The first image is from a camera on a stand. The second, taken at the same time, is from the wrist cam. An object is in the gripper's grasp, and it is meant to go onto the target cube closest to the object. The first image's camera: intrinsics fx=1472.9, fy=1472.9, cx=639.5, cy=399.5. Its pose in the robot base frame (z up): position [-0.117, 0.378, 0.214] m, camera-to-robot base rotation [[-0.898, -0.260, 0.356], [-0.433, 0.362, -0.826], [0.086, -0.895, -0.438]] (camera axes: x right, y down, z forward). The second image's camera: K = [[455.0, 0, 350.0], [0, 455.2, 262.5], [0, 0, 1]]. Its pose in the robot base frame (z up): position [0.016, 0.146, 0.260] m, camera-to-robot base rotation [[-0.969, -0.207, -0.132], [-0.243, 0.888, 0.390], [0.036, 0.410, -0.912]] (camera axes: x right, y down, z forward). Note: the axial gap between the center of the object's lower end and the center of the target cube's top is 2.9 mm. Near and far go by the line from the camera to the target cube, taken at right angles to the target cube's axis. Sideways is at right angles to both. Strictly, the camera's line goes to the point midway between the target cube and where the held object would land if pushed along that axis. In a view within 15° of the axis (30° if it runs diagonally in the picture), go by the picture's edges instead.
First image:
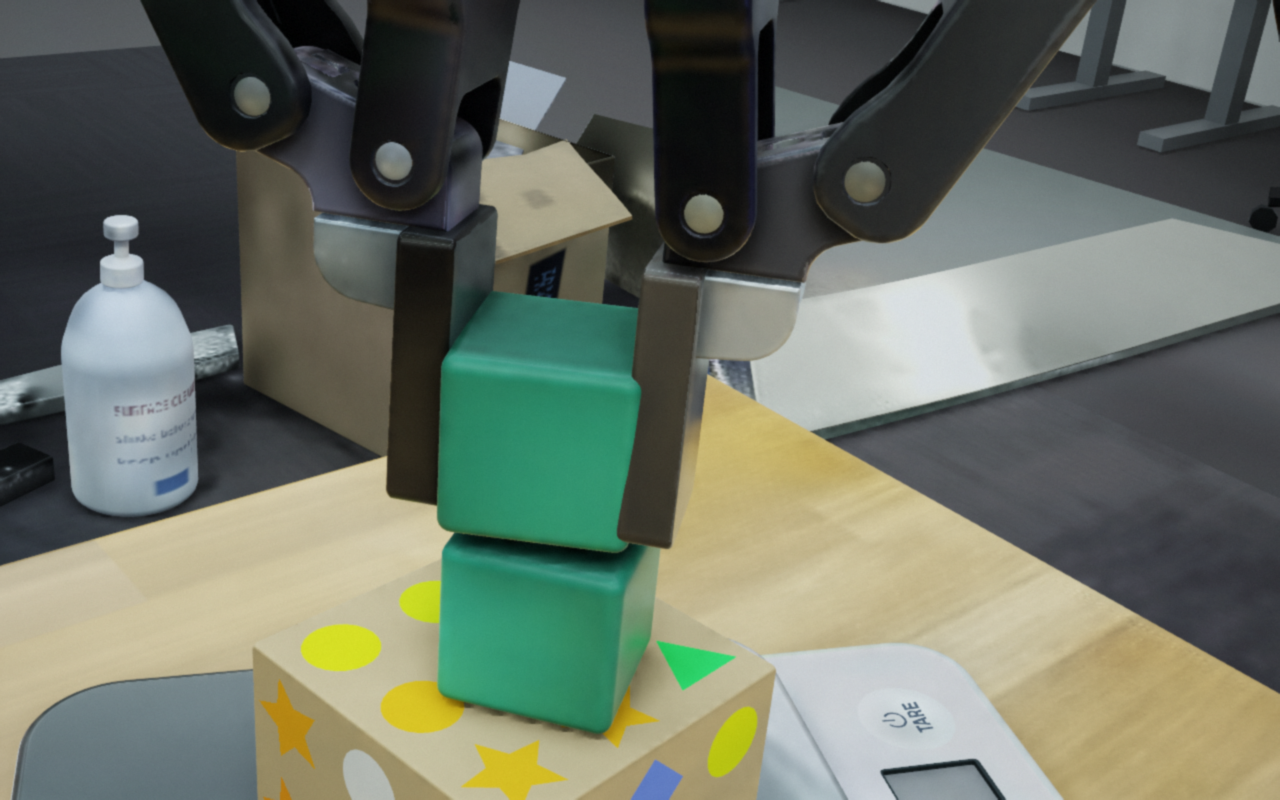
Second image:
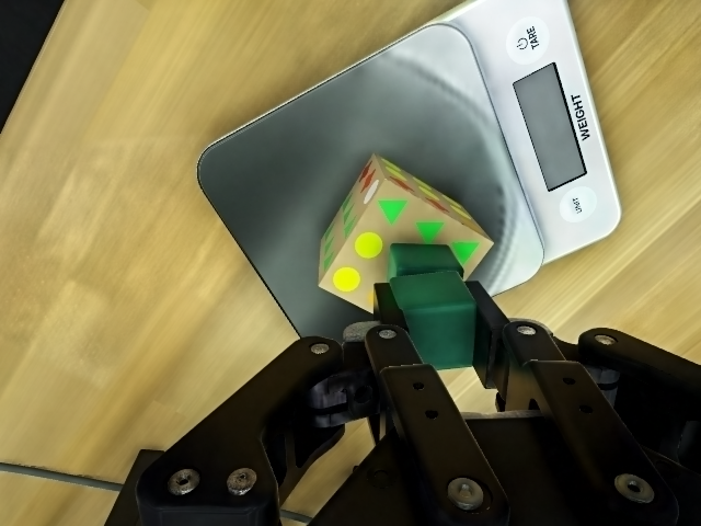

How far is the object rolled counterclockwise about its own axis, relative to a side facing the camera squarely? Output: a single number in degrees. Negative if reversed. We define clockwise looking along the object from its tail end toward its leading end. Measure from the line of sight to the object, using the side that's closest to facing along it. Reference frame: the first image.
-7
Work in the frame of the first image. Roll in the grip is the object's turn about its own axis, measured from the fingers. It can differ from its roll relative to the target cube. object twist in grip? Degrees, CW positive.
-5°
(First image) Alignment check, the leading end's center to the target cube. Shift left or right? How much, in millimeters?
1.9 mm right
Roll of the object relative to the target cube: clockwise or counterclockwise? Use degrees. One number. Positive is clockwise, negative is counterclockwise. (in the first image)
-9
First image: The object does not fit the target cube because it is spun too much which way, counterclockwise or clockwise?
counterclockwise
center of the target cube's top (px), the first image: (557, 519)
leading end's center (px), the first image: (545, 500)
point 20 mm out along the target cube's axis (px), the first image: (567, 391)
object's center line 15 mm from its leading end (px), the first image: (551, 403)
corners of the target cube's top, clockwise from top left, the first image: (502, 462), (667, 495), (621, 585), (439, 545)
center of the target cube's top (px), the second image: (427, 298)
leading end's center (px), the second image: (424, 302)
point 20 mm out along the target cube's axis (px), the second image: (438, 326)
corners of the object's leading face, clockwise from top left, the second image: (388, 275), (457, 268), (458, 328), (392, 334)
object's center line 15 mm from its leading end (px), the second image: (432, 323)
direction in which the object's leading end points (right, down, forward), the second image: [-0.03, -0.40, 0.91]
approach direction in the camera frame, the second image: [-0.04, -0.41, 0.91]
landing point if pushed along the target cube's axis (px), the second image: (422, 299)
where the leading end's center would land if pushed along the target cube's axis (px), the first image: (544, 518)
